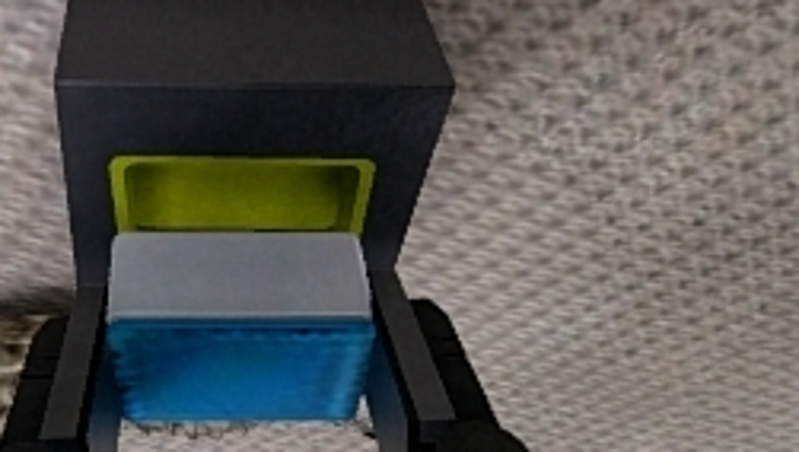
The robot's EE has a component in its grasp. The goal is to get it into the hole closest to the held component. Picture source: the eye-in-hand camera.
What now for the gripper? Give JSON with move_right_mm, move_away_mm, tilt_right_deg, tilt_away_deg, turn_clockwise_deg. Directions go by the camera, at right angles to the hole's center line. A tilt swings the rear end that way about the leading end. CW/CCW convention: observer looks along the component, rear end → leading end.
{"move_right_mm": 1.9, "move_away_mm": 2.9, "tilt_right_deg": 0, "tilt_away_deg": 0, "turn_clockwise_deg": 0}
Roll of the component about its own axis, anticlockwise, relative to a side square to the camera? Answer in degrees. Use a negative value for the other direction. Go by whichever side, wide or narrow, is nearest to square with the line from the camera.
-5.3
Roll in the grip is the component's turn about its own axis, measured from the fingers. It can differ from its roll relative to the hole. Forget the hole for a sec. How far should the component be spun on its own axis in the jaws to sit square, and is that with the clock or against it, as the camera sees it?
5.1 degrees against the clock
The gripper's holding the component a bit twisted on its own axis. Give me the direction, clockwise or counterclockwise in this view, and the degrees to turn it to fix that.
Counterclockwise, 5.1°
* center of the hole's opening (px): (240, 221)
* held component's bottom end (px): (235, 281)
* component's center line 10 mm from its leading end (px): (237, 328)
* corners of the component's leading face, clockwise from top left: (114, 227), (365, 228), (339, 326), (121, 326)
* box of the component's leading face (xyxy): [114, 227, 365, 326]
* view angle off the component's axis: 56.0 degrees
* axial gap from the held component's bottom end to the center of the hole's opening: 16.4 mm
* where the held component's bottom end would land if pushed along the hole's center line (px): (230, 213)
